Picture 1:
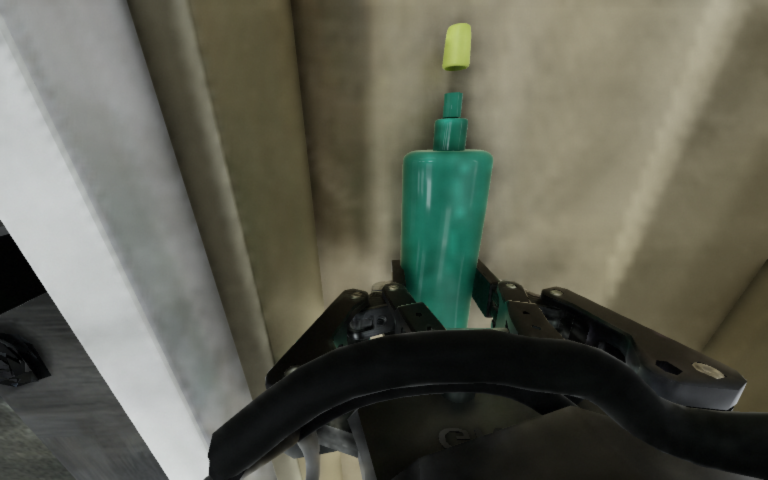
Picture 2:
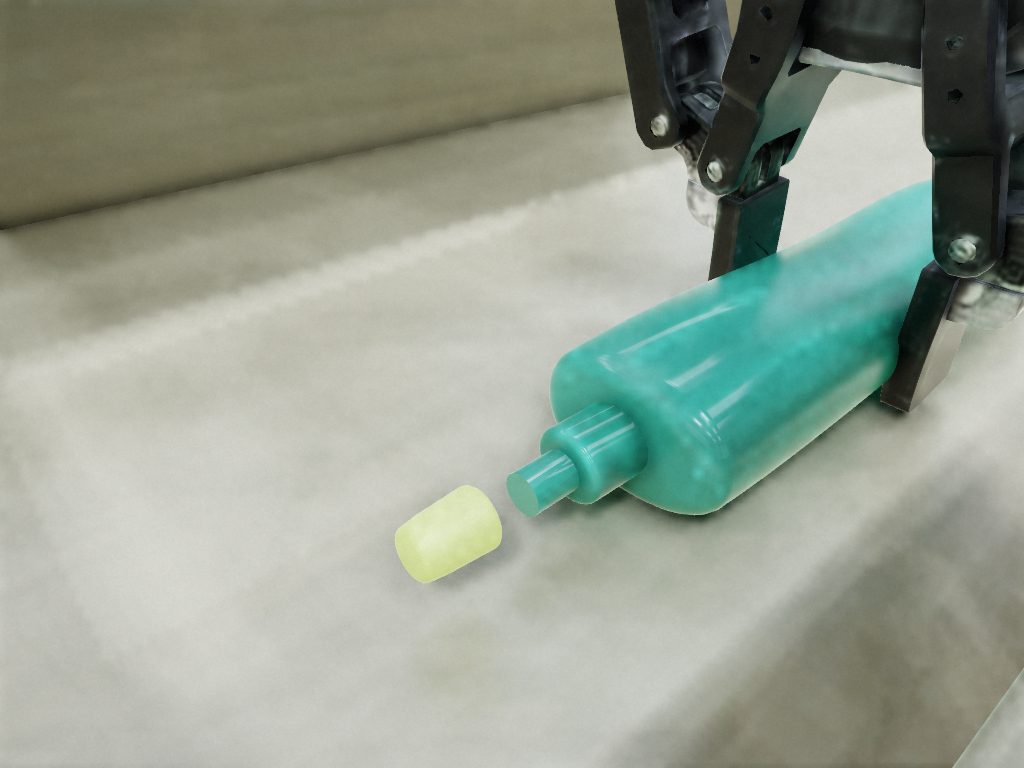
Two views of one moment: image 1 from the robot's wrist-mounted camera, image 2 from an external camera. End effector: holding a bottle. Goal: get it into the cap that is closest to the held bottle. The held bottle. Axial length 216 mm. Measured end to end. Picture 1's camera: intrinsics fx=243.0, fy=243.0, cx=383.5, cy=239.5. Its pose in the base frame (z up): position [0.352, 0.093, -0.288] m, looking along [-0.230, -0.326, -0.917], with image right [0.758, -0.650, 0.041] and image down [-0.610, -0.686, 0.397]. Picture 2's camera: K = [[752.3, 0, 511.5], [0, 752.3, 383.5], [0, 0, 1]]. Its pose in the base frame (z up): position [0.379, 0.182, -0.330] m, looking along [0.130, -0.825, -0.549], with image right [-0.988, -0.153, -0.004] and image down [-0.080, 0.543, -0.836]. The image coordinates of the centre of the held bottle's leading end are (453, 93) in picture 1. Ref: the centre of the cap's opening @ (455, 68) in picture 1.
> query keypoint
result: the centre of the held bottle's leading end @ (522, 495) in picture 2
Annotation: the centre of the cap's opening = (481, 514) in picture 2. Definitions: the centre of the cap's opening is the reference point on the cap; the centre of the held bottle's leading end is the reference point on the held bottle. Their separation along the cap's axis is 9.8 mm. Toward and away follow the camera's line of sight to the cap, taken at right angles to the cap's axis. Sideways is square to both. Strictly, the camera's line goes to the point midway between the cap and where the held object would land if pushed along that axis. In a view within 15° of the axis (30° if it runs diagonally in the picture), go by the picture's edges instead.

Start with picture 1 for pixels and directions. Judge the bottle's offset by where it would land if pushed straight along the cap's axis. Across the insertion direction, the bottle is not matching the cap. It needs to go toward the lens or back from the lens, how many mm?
Toward the lens, 1.7 mm.
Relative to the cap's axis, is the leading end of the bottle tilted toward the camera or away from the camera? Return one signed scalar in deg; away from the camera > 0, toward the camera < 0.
1.3
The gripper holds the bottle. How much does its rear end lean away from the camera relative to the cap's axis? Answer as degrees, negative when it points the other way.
-1.3
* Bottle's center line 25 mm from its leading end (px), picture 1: (448, 149)
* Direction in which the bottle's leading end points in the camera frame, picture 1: [-0.01, -0.92, -0.39]
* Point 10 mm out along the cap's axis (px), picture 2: (525, 489)
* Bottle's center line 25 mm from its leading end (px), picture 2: (616, 437)
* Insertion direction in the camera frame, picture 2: [-0.75, 0.35, -0.56]
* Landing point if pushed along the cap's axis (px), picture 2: (479, 519)
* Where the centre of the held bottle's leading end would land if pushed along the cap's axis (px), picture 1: (455, 69)
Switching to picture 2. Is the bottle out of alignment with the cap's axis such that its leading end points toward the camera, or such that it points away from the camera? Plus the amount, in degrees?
1.1 degrees away
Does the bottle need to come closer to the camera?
Yes.
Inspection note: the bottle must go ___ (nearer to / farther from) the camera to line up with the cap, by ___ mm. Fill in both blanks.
Nearer to, 1.6 mm
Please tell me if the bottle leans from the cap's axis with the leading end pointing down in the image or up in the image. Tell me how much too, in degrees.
0.9 degrees down
